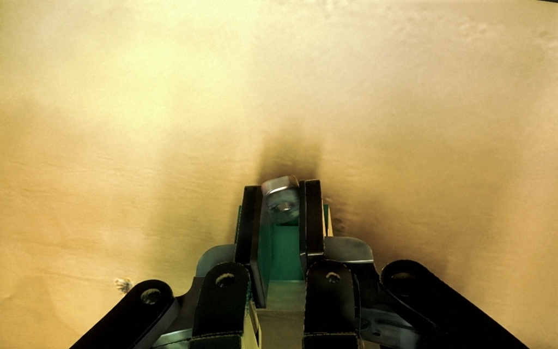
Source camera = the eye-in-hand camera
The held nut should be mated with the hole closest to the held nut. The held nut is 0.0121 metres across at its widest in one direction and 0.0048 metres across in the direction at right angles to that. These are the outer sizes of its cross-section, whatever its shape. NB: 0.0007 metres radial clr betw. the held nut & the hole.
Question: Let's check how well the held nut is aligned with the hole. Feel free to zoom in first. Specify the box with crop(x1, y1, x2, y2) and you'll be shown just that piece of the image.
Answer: crop(240, 140, 350, 250)
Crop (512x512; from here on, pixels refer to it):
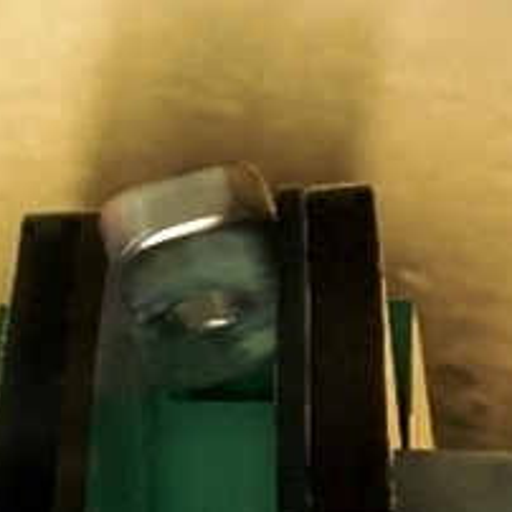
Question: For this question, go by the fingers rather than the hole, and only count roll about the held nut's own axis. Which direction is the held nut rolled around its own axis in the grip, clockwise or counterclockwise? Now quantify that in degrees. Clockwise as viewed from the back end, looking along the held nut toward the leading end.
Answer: counterclockwise, 12°
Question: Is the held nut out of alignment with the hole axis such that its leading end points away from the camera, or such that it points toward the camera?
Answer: away
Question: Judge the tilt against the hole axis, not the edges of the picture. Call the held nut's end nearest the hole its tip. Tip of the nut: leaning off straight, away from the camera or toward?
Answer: Away
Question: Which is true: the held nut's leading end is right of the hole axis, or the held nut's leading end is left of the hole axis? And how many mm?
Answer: left, 2.2 mm
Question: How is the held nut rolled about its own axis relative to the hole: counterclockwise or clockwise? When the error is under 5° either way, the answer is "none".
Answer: counterclockwise
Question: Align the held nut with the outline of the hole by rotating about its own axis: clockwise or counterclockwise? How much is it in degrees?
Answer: clockwise, 18°
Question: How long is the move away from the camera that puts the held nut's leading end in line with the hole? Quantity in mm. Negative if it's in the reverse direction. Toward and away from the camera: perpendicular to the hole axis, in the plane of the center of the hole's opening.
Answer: 0.2
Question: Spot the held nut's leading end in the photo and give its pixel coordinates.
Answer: (220, 355)
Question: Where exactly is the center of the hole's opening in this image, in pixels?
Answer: (253, 367)
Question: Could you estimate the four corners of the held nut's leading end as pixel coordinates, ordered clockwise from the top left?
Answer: (149, 345), (276, 309), (292, 364), (164, 400)
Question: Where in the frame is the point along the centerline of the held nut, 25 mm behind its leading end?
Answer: (182, 205)
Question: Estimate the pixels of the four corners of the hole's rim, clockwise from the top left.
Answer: (172, 334), (339, 333), (336, 402), (165, 402)
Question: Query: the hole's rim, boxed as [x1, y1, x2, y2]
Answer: [165, 333, 339, 402]
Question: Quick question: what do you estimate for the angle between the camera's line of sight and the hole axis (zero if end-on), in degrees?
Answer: 30°
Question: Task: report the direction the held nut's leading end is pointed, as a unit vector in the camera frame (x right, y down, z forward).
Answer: [0.12, 0.48, 0.87]
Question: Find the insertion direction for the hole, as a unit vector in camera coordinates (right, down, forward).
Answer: [0.14, 0.56, 0.81]
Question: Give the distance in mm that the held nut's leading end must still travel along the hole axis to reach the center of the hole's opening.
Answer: 3.5 mm
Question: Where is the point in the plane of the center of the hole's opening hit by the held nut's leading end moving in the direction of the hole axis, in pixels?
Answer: (226, 377)
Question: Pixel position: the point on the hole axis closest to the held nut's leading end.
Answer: (247, 345)
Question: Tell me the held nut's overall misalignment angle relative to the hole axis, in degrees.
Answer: 6°
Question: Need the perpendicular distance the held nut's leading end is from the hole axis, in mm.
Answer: 2.2 mm
